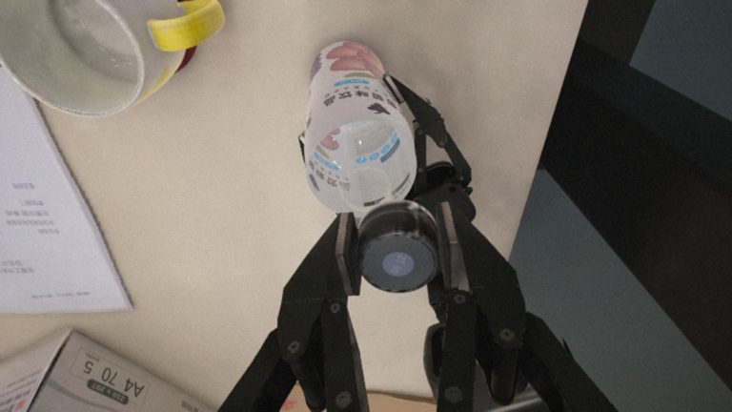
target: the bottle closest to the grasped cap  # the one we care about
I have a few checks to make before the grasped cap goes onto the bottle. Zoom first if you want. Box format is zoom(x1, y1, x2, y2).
zoom(260, 90, 510, 340)
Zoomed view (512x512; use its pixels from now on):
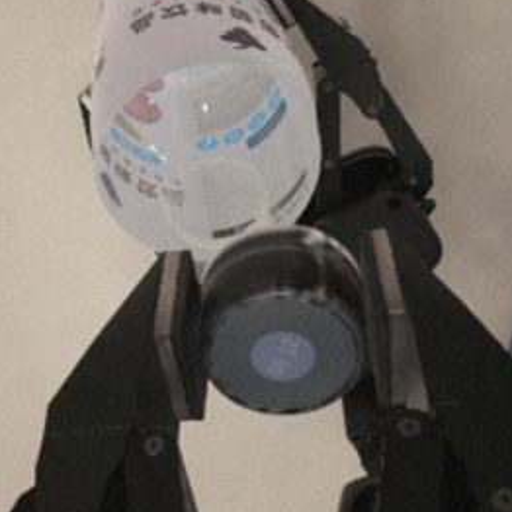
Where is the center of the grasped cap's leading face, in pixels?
[281, 291]
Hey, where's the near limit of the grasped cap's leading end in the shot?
[270, 223]
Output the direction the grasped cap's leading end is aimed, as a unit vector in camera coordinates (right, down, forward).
[0.05, -0.53, 0.85]
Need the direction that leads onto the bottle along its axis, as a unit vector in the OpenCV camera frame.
[-0.10, -0.61, 0.78]
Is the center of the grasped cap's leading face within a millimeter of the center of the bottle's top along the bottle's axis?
no
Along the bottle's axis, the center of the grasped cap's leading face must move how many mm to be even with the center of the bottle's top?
34.9 mm
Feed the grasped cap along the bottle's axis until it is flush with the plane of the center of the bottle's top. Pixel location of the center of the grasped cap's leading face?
[257, 191]
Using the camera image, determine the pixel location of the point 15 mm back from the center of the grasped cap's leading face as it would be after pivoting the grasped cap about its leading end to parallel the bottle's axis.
[294, 345]
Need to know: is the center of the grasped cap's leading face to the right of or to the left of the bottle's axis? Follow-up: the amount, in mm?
right, 10.5 mm
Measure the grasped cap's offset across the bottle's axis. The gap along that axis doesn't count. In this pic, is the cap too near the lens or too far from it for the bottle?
Too near
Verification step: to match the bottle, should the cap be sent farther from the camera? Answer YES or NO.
YES
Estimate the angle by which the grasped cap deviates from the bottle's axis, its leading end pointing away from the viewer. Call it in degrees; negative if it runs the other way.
+8
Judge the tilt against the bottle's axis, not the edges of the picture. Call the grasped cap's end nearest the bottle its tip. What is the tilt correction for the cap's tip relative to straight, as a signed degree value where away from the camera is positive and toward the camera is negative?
-8°
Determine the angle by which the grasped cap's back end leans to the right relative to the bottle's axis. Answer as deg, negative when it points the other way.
-7
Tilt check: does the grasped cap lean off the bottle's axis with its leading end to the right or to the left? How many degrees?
right, 7°
